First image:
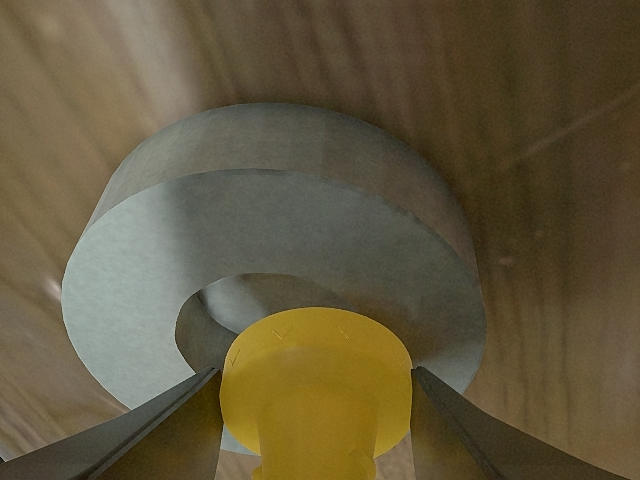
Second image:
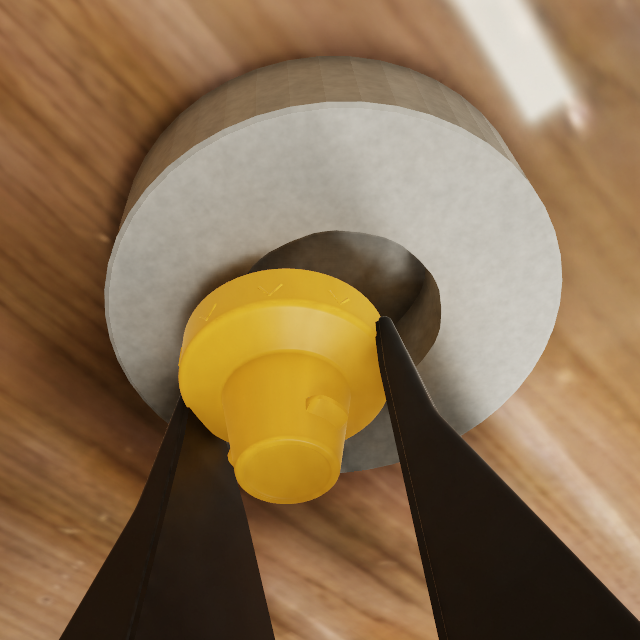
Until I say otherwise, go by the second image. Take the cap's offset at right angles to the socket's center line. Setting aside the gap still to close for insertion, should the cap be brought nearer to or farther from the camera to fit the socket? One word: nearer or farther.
nearer

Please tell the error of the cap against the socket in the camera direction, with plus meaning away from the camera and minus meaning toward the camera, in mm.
+1.2 mm

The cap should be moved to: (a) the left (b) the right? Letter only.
b

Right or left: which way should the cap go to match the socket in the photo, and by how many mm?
Right, 10.6 mm

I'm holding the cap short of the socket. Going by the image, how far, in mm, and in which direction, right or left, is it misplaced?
10.6 mm, left

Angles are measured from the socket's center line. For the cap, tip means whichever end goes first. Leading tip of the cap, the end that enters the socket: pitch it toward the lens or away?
Away

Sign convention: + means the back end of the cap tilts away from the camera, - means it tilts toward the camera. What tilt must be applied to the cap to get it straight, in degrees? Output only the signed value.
-2.9
